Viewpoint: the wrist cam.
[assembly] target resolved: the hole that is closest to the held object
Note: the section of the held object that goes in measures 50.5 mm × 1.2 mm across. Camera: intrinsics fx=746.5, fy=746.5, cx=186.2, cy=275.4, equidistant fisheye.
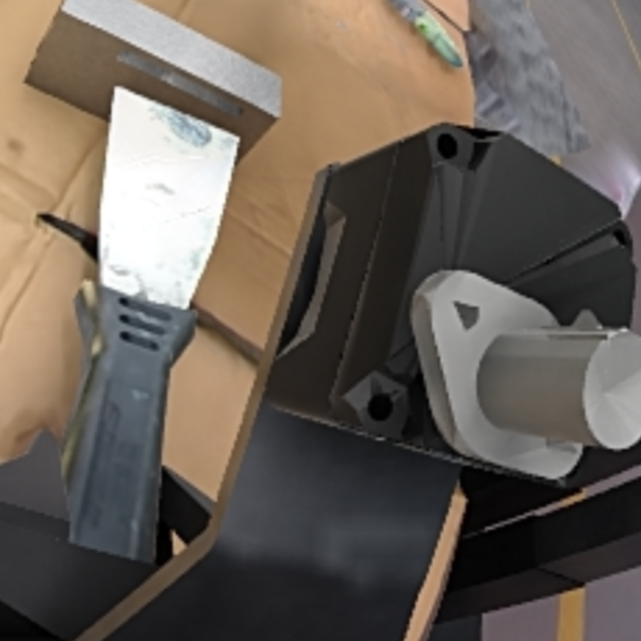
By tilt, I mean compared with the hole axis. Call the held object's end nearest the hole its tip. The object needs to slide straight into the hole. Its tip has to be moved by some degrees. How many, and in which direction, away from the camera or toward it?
5 degrees, toward the camera.
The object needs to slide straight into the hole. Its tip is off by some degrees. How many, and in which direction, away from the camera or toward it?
5 degrees, away from the camera.
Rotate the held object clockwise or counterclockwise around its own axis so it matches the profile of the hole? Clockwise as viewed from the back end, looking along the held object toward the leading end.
clockwise
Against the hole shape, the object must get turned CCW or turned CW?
CW
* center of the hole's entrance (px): [182, 83]
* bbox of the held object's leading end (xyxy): [114, 85, 239, 138]
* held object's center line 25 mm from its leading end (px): [169, 153]
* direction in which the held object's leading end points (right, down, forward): [0.11, -0.74, 0.67]
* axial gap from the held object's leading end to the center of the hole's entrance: 0.018 m
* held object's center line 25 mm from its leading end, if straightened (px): [169, 158]
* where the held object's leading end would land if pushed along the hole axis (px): [183, 82]
